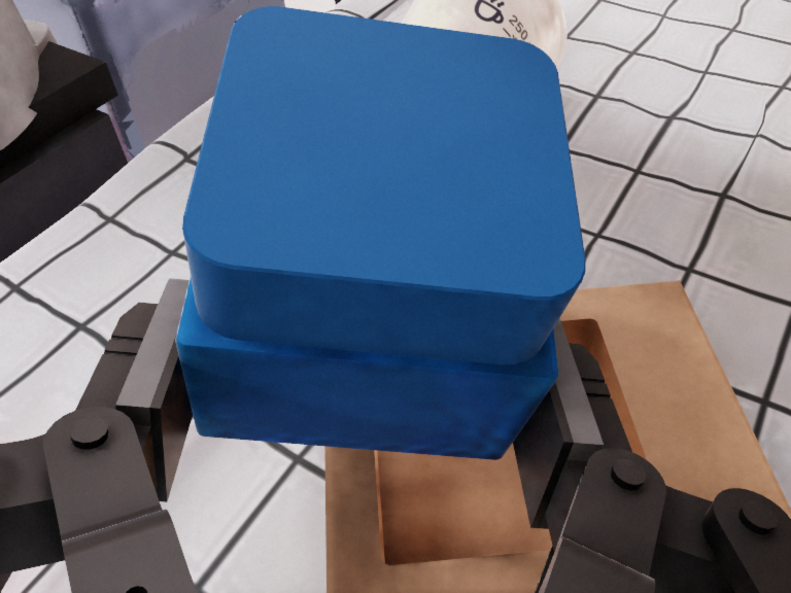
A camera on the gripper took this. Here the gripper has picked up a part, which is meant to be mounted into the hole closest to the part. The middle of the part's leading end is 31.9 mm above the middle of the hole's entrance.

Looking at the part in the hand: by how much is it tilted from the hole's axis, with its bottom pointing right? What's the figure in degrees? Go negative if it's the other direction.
-11
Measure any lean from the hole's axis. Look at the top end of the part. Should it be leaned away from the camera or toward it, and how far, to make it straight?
Away from the camera, 9 degrees
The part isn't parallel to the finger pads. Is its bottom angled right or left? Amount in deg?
0 degrees
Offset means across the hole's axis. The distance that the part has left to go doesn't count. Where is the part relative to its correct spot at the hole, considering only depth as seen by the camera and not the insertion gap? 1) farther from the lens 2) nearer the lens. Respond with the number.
1
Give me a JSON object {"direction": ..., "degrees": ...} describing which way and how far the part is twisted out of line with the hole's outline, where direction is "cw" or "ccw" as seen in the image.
{"direction": "cw", "degrees": 6}
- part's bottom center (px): [361, 317]
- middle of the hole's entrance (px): [502, 426]
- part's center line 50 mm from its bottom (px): [389, 164]
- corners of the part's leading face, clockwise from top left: [242, 197], [490, 225], [504, 461], [194, 436]
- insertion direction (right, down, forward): [0.05, 0.68, 0.73]
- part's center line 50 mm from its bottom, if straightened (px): [337, 132]
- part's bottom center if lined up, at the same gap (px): [511, 346]
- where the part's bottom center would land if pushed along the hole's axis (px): [371, 398]
